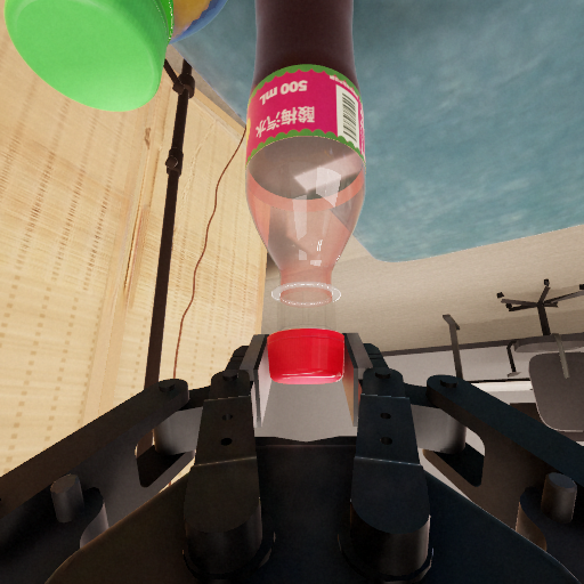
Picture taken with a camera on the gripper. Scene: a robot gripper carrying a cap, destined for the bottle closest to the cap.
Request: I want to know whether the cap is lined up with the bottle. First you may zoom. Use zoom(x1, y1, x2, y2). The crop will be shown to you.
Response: zoom(250, 280, 370, 400)
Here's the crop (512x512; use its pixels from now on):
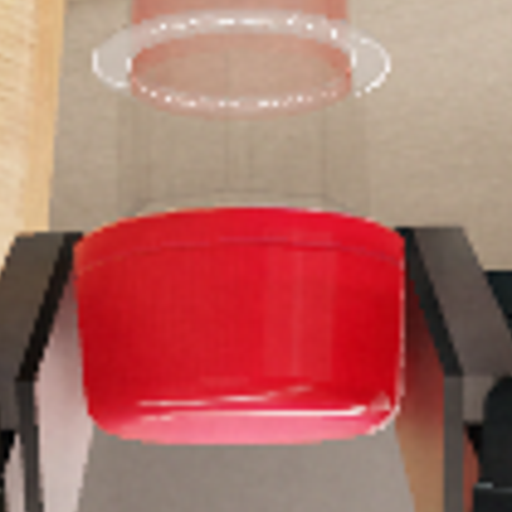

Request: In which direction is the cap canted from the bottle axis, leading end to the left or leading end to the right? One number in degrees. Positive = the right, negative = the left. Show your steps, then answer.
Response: Leading end at (238, 245)
10 mm back along its center line: (241, 347)
If it were straight, that would be at (239, 347)
The difference has a component of 1.6 px to the right
At about 10.49 px/mm, that's 1.6 / 10.49 = 0.2 mm
Its rear end leans asin(0.2 / 10) = 1° that way, so its leading end points to the left
=> -1

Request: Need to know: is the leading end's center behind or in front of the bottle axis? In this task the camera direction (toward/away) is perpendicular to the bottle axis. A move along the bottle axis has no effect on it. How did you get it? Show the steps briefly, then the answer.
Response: Leading end at (238, 245), bottle at (241, 220)
Gap along the axis ≈ 4.8 mm
Pushed straight on, it lands at (238, 198)
Its miss has a component of 21.4 px toward the viewer
Scale that way ≈ 2.36 px/mm
Offset = 21.4 / 2.36 = 9.1 mm
=> In front

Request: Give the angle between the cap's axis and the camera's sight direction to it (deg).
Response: 77 deg

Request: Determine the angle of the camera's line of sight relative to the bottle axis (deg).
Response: 76 deg

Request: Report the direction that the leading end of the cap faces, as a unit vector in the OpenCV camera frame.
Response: [-0.01, -0.94, 0.35]

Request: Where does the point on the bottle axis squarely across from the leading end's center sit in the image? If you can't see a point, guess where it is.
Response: (242, 264)
